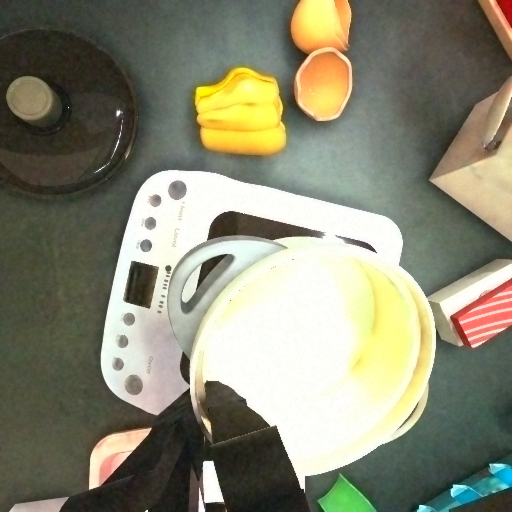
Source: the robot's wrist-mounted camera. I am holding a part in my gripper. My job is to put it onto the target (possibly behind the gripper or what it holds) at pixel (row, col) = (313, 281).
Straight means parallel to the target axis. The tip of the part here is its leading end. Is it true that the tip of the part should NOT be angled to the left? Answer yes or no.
yes

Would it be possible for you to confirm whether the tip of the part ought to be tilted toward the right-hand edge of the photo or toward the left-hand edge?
It ought to be tilted toward the right-hand edge.

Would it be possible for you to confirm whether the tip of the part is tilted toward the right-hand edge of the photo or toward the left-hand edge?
It is tilted toward the left-hand edge.

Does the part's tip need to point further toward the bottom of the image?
Yes
